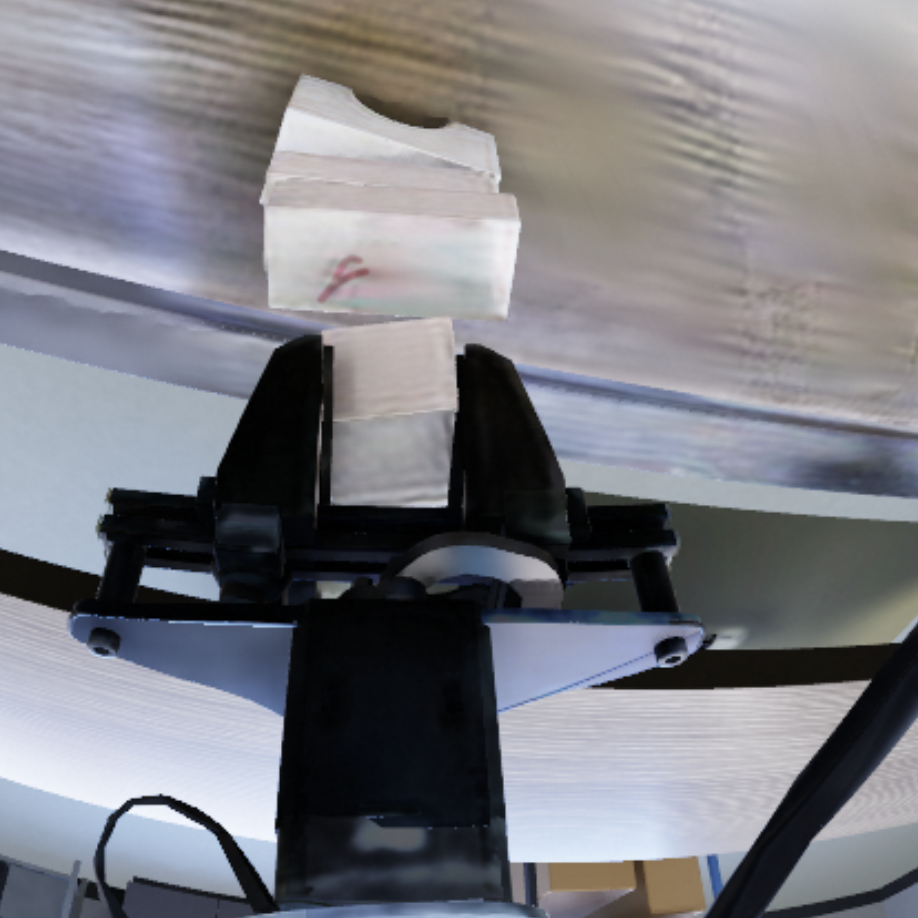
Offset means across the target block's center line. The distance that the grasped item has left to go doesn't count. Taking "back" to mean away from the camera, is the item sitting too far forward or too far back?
too far back
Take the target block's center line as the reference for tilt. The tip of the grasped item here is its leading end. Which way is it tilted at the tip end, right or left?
left
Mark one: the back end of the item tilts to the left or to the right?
right
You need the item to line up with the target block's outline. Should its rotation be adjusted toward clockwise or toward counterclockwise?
It should be adjusted toward clockwise.
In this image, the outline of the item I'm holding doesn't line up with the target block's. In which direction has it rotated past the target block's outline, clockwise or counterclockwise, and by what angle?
Counterclockwise, 11°.
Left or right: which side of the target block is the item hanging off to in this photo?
right
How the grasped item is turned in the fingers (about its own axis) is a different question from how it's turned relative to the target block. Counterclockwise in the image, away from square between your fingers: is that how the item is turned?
Yes
